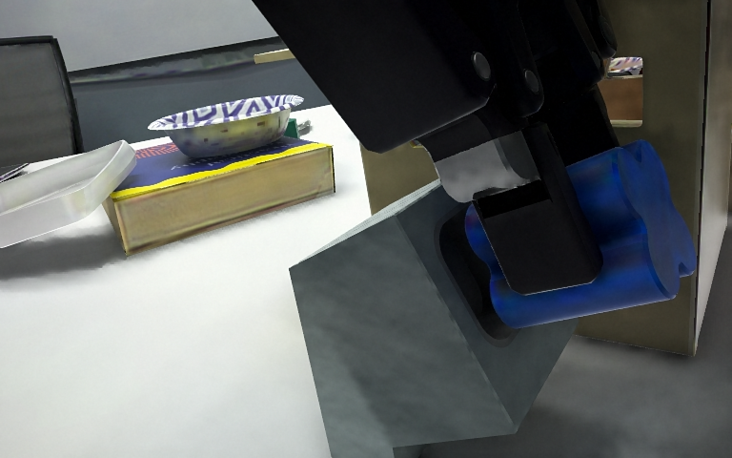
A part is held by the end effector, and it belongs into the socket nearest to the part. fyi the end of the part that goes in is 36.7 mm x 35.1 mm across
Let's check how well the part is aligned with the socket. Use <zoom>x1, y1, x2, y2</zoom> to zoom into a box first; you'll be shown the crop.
<zoom>400, 100, 730, 430</zoom>
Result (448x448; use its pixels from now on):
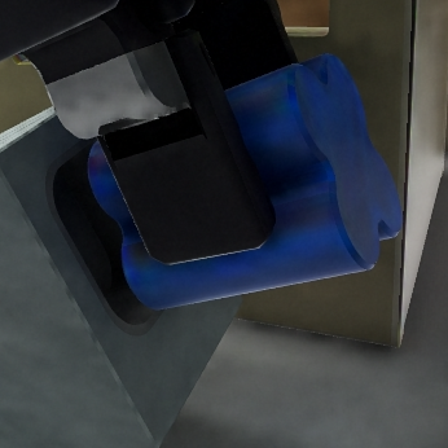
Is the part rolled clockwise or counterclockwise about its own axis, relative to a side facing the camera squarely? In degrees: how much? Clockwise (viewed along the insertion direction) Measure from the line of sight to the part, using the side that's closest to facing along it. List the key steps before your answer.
Across its leading end, its midline runs from (119, 131) to (180, 292)
Square to the camera, that would run from (124, 130) to (176, 294)
So it's rolled about 7° counterclockwise
=> counterclockwise, 7°
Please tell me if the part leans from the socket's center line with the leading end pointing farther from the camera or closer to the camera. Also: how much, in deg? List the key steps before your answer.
If it were straight, the part would be seen about 60° from end-on
It's seen about 61° from end-on
Its back end leans 61 - 60 = 1° farther from the camera, so its leading end points closer to the camera
=> closer, 1°
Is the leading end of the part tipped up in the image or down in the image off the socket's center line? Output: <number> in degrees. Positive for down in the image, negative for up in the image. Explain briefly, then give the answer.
Leading end at (149, 211)
30 mm back along its center line: (295, 169)
If it were straight, that would be at (290, 160)
The difference has a component of 10.7 px down in the image
At about 5.68 px/mm, that's 10.7 / 5.68 = 1.9 mm
Its back end leans asin(1.9 / 30) = 4° that way, so its leading end points up in the image
=> -4
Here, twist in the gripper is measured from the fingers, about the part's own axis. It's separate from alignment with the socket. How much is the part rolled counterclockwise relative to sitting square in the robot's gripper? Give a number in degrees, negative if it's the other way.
-7
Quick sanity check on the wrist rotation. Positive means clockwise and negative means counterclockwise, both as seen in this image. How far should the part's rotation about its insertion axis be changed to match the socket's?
-10°
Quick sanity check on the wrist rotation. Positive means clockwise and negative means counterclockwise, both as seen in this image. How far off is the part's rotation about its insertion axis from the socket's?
10°
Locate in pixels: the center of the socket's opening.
(123, 222)
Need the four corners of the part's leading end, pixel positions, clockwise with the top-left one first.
(73, 148), (157, 118), (214, 265), (140, 324)
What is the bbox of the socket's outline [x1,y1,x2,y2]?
[52, 133, 184, 324]
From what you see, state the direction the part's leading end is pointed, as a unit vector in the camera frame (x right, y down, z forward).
[-0.69, 0.28, 0.67]
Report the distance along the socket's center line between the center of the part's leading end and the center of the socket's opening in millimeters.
6.7 mm
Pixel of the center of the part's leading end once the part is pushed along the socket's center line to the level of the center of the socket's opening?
(123, 221)
